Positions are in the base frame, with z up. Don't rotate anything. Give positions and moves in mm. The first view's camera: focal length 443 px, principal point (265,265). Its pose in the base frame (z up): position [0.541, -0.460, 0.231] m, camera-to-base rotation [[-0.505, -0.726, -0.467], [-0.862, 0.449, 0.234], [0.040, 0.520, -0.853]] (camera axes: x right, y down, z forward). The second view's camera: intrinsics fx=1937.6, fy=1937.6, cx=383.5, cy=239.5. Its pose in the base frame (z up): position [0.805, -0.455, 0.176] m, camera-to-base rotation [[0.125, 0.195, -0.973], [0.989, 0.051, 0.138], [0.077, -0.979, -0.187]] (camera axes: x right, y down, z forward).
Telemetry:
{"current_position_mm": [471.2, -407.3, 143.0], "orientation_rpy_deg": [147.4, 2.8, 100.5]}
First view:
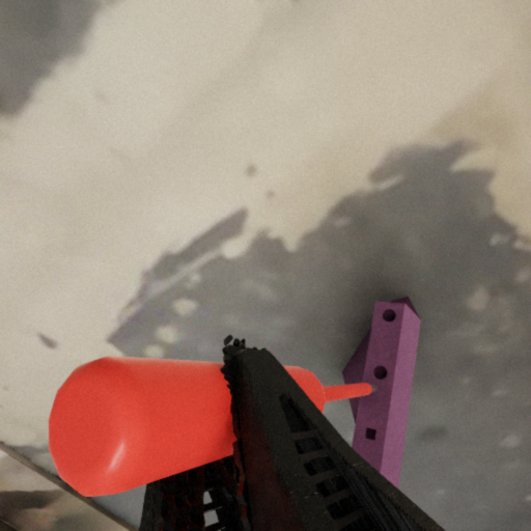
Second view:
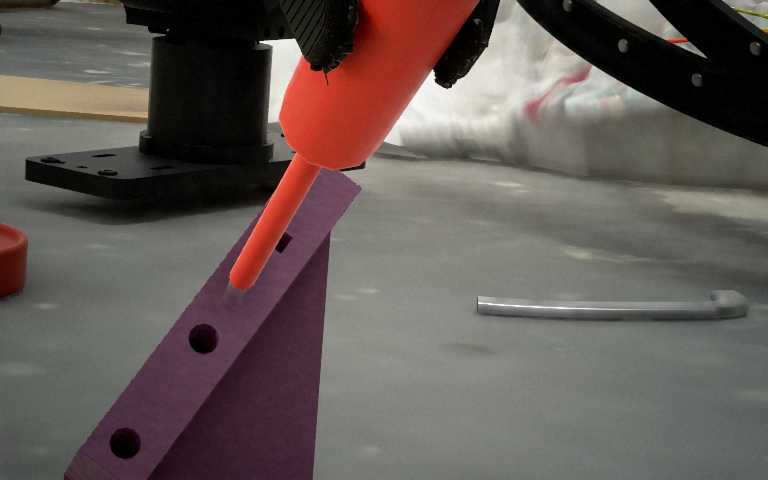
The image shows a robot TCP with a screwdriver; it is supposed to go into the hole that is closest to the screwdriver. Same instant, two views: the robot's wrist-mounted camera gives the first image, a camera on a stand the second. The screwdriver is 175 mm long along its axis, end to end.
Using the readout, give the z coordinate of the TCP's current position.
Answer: 143.0 mm

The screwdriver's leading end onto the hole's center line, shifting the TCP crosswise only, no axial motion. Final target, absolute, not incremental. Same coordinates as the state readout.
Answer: [475.1, -411.7, 136.6]
